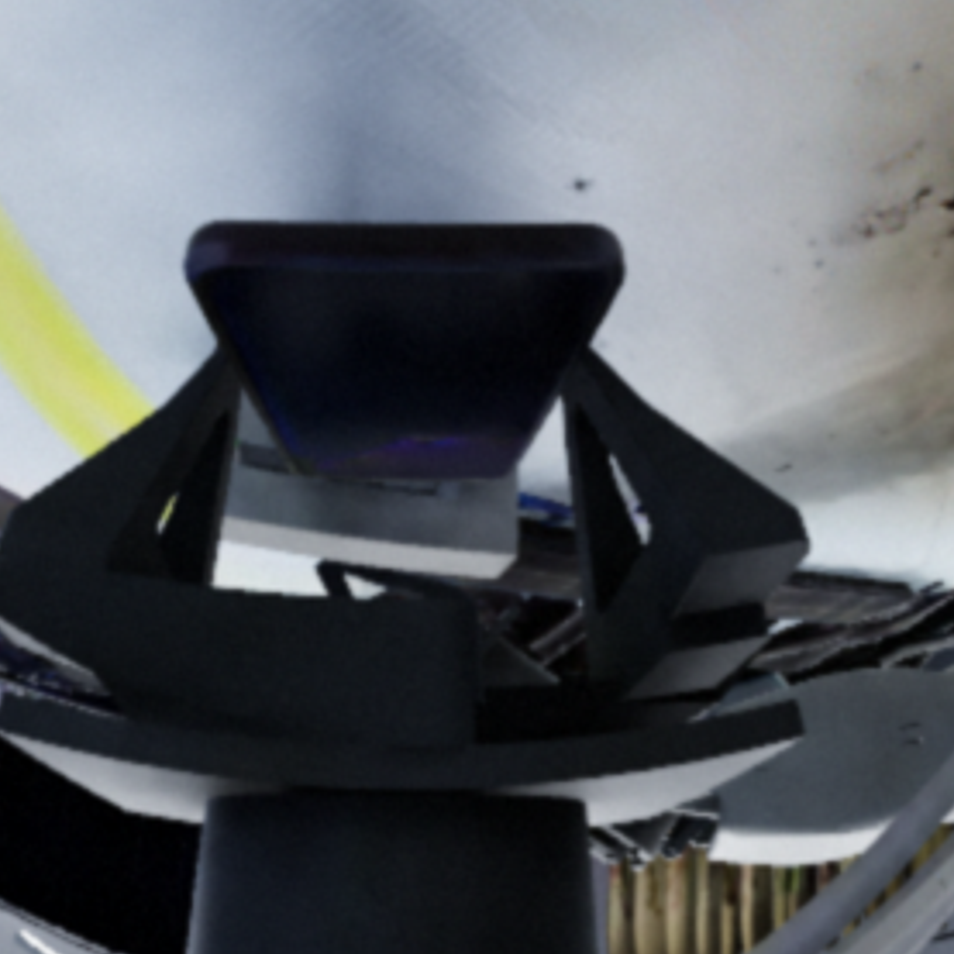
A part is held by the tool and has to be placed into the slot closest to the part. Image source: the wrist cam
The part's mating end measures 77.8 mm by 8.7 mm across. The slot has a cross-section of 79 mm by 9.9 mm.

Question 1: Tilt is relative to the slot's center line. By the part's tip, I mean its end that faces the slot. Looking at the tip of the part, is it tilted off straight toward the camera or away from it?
Away
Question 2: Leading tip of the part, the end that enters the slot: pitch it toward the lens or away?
Toward the lens
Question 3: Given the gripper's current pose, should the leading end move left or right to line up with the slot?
left
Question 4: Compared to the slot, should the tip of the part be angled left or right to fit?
Left.
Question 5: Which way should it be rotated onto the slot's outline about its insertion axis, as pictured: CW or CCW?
CW
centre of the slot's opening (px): (340, 470)
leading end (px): (401, 471)
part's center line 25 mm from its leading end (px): (401, 453)
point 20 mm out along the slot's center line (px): (345, 448)
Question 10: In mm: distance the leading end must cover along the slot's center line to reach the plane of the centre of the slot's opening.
Hard to tell from this far: roughly 3 to 32 mm. A closer look would help.
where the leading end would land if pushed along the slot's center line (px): (396, 481)
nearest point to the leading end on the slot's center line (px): (343, 459)
